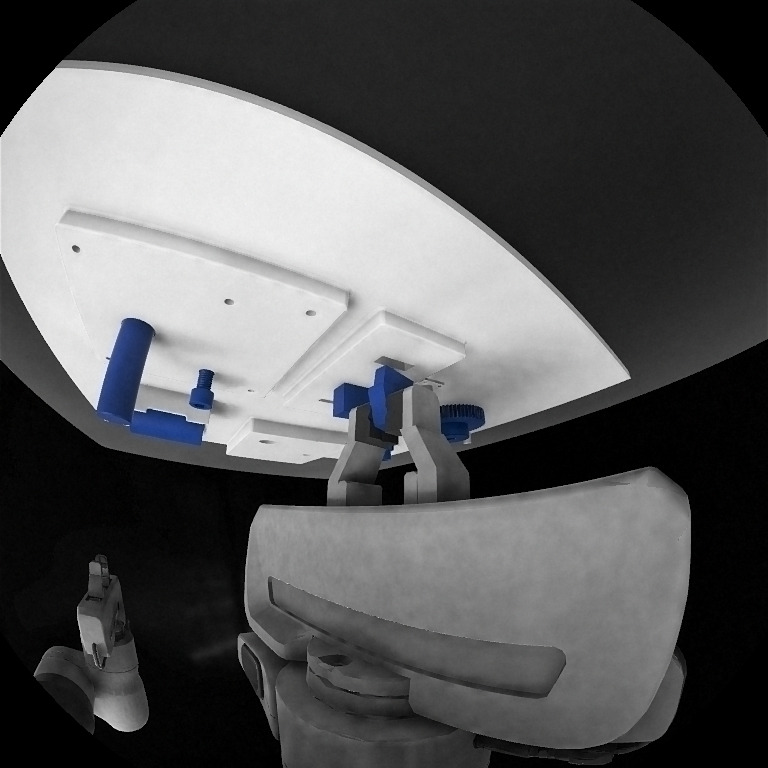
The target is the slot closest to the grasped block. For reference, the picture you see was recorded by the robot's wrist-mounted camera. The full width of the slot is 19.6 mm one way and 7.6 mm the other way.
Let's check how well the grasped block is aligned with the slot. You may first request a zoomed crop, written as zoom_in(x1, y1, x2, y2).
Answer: zoom_in(340, 320, 440, 420)
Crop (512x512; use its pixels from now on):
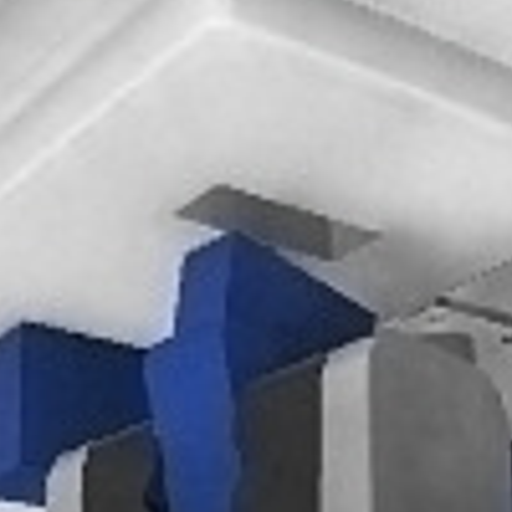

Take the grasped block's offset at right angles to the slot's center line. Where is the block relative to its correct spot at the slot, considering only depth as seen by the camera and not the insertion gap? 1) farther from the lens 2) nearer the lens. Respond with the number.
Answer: 2

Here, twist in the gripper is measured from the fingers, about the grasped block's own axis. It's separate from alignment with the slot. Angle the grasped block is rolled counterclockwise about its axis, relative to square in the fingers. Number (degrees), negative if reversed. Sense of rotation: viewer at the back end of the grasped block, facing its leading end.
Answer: 2

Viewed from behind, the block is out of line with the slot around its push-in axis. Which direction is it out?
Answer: Clockwise

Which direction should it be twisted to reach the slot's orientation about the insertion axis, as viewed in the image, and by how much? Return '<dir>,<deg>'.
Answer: counterclockwise,7

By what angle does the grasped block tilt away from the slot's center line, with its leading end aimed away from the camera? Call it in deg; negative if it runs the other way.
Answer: 8

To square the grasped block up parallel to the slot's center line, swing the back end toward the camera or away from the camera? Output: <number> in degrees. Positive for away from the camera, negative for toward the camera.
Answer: 8

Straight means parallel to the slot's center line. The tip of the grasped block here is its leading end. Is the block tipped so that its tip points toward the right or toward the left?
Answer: Its tip points toward the right.

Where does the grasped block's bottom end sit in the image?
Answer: (282, 285)

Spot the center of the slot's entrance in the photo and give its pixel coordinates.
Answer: (279, 227)

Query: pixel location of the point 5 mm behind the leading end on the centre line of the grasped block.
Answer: (277, 333)

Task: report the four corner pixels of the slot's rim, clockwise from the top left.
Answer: (170, 217), (218, 185), (385, 236), (334, 264)

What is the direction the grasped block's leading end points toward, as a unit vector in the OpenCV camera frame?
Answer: [0.10, -0.86, 0.49]

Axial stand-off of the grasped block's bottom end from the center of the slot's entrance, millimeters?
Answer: 7.6 mm

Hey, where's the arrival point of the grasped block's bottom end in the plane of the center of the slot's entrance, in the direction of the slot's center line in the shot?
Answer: (278, 209)

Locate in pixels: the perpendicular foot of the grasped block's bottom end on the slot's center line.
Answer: (283, 301)

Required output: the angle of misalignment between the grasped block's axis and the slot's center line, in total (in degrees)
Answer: 10°
